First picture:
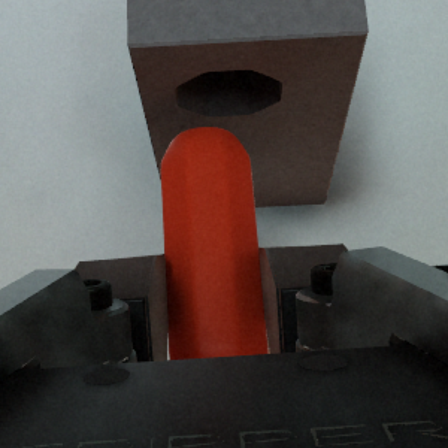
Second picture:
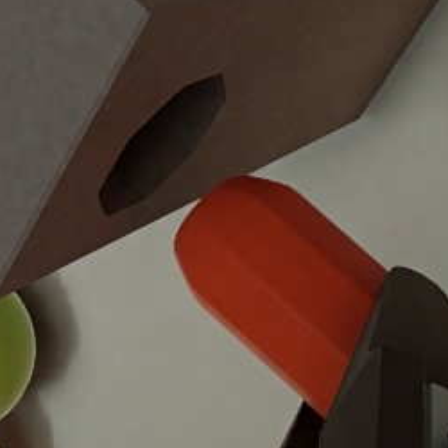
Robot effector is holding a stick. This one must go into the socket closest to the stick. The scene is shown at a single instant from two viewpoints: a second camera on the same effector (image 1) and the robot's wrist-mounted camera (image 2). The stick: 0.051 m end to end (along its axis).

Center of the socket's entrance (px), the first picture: (228, 94)
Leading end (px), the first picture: (203, 139)
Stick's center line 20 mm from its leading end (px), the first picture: (210, 233)
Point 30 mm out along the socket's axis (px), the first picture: (236, 238)
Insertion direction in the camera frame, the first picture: [-0.03, -0.92, 0.39]
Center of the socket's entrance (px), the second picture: (164, 145)
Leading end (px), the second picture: (208, 212)
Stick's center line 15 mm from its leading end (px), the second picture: (295, 290)
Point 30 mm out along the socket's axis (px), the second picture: (349, 305)
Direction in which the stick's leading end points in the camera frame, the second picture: [-0.75, -0.64, 0.17]
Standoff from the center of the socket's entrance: 8.1 mm
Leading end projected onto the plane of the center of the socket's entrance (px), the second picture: (160, 170)
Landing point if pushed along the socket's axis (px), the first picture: (202, 103)

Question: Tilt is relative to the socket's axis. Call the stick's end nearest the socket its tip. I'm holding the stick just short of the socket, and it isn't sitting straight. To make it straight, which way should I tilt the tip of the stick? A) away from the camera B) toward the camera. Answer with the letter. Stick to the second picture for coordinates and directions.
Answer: B

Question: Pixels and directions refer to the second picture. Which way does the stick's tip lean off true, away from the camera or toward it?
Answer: Away

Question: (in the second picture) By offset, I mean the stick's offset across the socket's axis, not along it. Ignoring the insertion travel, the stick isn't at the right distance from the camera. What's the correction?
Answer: Bring it closer to the camera.

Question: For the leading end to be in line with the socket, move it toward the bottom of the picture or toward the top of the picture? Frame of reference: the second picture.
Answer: Up

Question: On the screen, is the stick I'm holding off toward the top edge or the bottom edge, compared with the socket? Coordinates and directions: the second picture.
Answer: bottom

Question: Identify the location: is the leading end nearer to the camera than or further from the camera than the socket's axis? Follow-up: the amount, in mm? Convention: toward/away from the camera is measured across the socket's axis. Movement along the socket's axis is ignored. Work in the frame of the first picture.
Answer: 3.5 mm further

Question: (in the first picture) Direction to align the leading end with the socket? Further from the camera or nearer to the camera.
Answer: Nearer
